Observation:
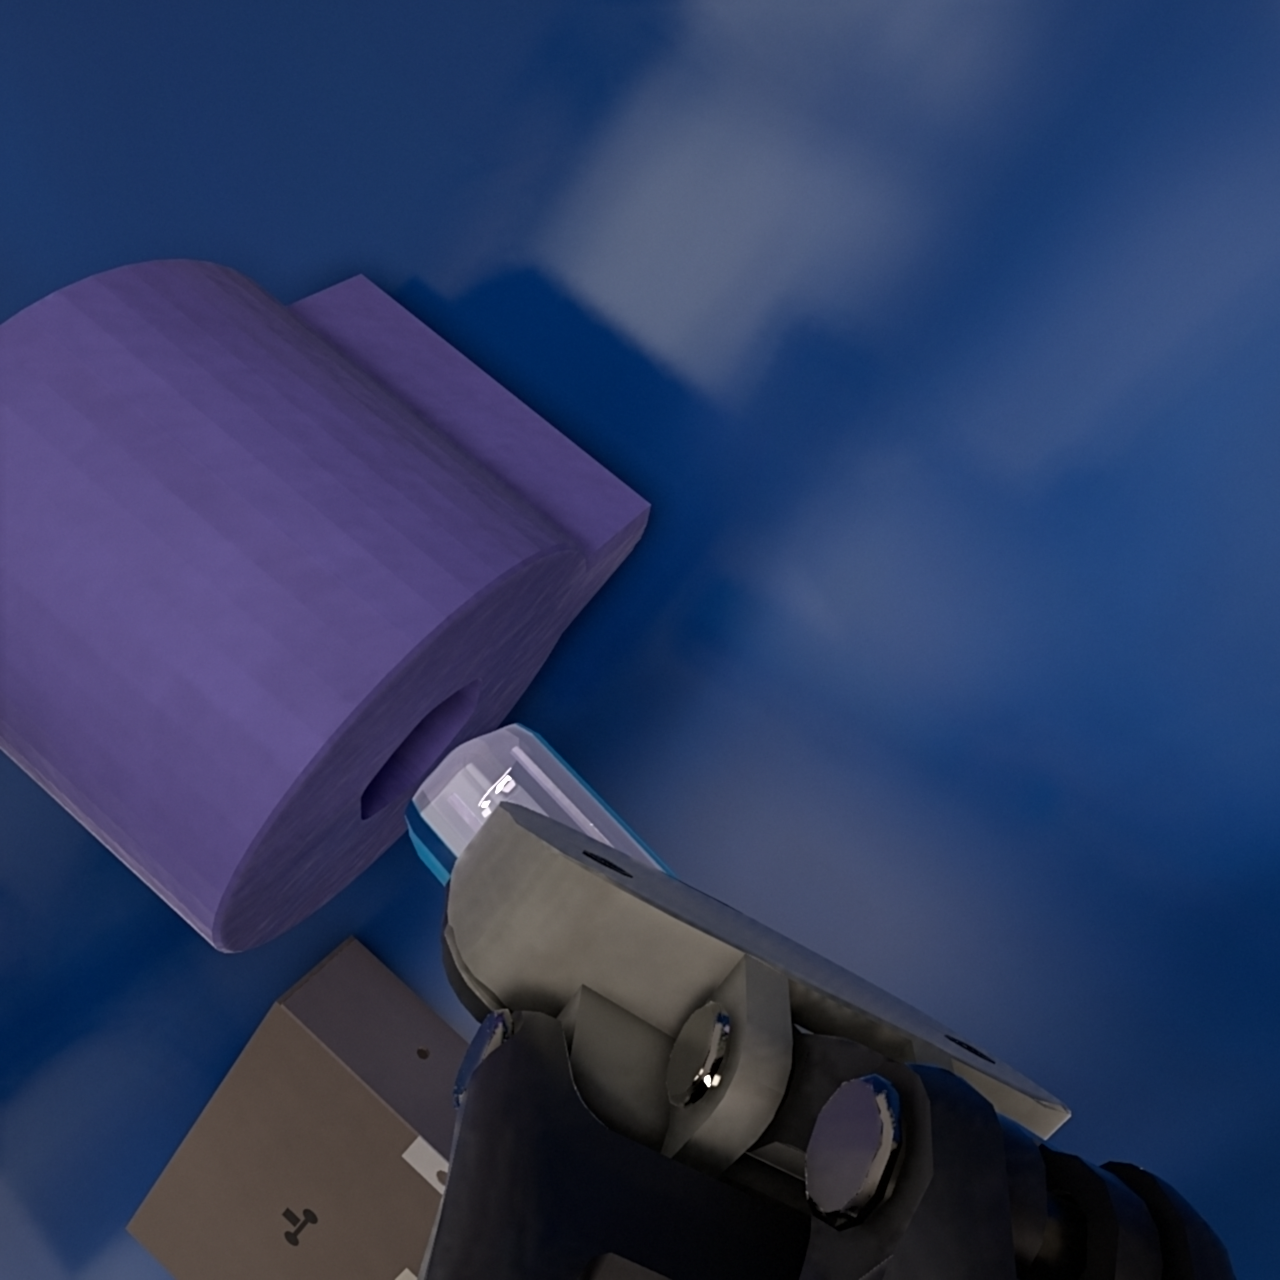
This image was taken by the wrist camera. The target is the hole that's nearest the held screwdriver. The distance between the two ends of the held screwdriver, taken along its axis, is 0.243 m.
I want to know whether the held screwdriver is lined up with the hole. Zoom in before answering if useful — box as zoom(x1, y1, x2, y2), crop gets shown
zoom(260, 620, 550, 910)
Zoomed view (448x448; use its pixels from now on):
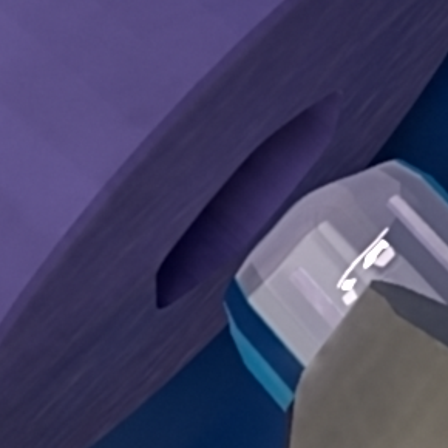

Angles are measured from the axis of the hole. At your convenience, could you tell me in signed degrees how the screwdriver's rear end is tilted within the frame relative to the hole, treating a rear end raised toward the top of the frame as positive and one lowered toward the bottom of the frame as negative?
-6°

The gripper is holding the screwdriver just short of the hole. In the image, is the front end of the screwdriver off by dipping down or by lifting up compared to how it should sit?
up

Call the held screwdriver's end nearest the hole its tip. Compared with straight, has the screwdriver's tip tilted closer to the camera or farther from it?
Farther from the camera.

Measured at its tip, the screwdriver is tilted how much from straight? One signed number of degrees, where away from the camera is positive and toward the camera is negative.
+12°

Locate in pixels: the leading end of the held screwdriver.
(305, 233)

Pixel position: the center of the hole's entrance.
(250, 199)

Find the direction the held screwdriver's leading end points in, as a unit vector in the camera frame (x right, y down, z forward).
[-0.68, -0.64, 0.35]

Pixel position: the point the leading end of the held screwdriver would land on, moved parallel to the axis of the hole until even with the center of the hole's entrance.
(260, 194)

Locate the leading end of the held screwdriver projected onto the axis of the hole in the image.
(296, 239)
